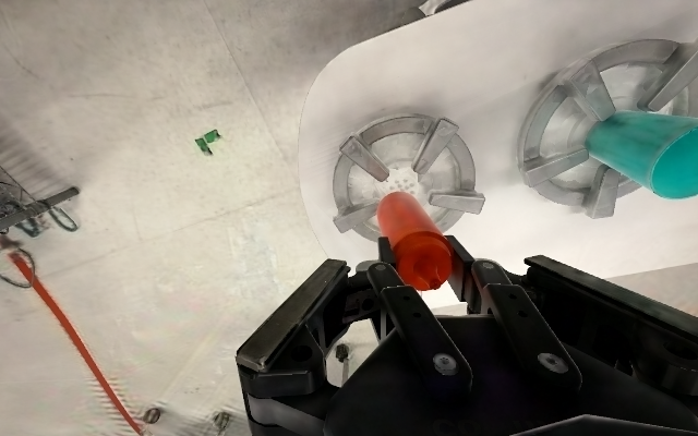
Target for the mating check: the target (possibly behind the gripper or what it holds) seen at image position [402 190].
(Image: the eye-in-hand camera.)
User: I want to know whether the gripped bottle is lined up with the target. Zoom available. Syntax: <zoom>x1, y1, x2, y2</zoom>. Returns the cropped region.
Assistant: <zoom>250, 130, 490, 370</zoom>
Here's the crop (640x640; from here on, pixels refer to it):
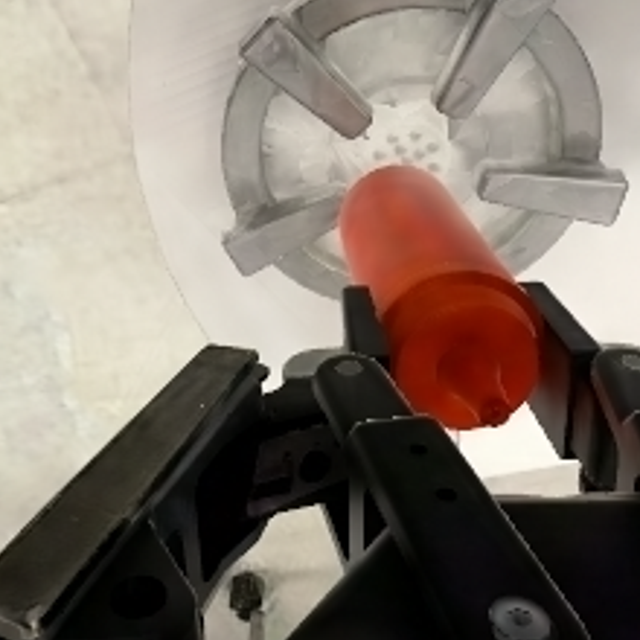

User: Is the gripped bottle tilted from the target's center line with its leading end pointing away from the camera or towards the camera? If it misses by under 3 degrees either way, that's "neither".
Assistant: Away

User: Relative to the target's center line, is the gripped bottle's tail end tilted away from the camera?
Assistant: No

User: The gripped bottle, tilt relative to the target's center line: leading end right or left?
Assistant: Left

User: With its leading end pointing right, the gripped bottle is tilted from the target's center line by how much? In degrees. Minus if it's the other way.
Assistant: -5.2
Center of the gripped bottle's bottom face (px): (396, 220)
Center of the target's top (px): (408, 161)
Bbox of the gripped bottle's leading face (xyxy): [338, 163, 454, 274]
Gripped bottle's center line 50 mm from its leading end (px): (425, 277)
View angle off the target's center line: 25.5 degrees
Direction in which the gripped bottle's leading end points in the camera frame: [0.02, -0.30, 0.95]
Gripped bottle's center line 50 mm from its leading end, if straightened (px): (416, 316)
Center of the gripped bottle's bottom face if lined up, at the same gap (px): (422, 211)
